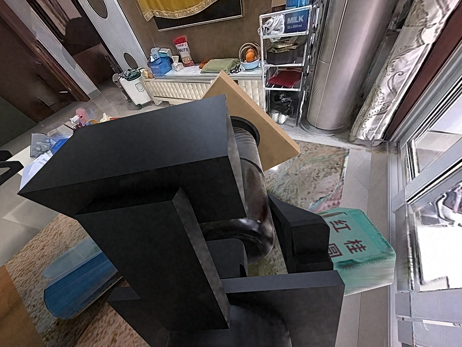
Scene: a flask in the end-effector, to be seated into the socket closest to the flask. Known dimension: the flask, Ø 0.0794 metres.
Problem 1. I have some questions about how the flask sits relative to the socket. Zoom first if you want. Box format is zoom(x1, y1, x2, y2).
zoom(120, 60, 360, 300)
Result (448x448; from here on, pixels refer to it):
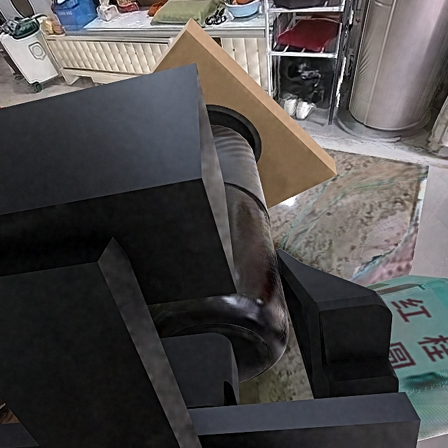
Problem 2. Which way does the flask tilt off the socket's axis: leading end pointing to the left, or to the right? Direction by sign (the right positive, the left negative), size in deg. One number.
-5
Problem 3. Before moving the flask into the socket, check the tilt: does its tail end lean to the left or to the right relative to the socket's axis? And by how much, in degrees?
right, 5 deg
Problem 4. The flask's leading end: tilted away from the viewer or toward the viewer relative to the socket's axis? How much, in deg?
away, 19 deg
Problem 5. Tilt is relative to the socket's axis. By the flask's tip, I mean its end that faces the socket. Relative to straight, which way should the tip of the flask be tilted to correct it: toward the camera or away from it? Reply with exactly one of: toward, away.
toward
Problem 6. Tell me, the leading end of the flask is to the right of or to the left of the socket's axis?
right
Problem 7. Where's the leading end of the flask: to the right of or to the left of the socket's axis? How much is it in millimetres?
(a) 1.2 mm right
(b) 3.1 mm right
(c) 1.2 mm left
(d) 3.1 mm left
b
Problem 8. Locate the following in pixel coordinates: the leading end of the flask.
[211, 167]
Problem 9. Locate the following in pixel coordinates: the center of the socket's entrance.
[212, 147]
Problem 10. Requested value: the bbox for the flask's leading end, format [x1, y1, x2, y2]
[168, 124, 254, 203]
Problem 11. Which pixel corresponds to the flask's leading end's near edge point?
[218, 124]
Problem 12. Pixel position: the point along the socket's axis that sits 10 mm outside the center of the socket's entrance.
[210, 154]
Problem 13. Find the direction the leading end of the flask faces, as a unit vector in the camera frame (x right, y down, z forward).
[0.01, -0.58, 0.82]
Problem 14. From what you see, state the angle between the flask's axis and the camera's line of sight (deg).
27 deg
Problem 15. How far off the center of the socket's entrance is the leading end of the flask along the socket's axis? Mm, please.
27.8 mm
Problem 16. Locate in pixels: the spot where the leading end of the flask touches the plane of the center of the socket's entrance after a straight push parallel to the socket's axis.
[215, 146]
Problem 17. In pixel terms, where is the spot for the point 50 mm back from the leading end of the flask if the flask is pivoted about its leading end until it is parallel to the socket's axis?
[203, 210]
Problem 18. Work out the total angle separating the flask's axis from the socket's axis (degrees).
20 deg
